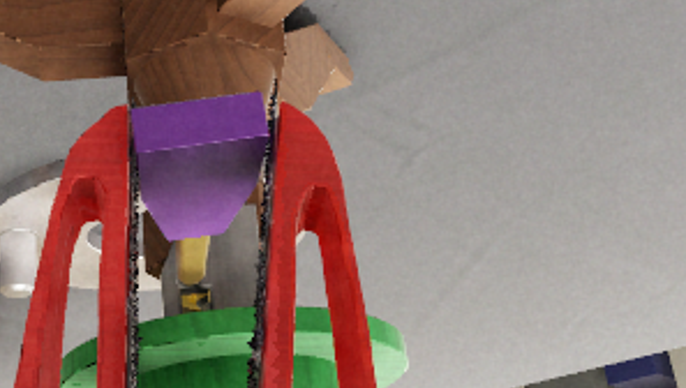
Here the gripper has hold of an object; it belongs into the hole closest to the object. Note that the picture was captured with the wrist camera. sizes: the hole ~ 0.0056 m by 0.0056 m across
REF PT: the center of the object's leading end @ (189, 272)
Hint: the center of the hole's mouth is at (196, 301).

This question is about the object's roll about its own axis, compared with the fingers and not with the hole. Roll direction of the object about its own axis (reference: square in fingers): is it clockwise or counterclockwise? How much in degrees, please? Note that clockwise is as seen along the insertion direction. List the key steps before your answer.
Across its leading end, its midline runs from (179, 274) to (200, 271)
Square in the fingers, that would run from (179, 272) to (200, 272)
So it's rolled about 10° counterclockwise
=> Counterclockwise, 10°
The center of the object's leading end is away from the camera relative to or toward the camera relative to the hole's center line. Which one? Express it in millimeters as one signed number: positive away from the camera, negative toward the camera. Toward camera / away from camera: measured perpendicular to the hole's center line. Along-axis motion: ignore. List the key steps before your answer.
Leading end at (189, 272), hole at (196, 301)
Gap along the axis ≈ 10.3 mm
Pushed straight in, it lands at (188, 290)
Its miss has a component of 9.7 px away from the camera
Scale that way ≈ 4.93 px/mm
Offset = 9.7 / 4.93 = 2.0 mm
=> 2.0
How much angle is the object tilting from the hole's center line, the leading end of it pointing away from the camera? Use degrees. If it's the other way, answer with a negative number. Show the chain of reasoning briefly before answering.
If it were straight, the object would be seen about 20° from end-on
It's seen about 14° from end-on
Its rear end leans 20 - 14 = 6° toward the camera, so its leading end points away from the camera
=> 6
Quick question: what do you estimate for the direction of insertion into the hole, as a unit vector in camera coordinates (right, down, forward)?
[-0.01, 0.44, 0.90]
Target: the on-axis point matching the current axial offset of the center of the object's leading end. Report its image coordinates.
(197, 283)
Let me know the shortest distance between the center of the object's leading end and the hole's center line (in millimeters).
2.6 mm
